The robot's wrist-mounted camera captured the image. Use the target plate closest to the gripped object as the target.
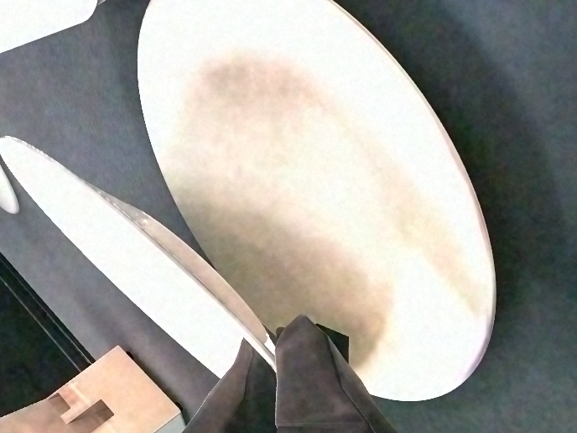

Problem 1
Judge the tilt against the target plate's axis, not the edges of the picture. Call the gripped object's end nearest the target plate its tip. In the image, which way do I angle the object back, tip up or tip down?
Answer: Tip down
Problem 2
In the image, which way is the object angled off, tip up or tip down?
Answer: Tip up
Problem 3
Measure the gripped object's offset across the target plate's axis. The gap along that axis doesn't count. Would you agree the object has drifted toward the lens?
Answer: No
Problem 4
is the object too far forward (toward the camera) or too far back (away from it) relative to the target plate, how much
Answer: too far back, 22.1 mm
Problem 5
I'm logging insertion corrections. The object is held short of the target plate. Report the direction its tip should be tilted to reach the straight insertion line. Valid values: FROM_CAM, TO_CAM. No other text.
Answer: FROM_CAM
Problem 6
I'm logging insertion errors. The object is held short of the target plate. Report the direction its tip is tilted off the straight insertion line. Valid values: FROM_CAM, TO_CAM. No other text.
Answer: TO_CAM
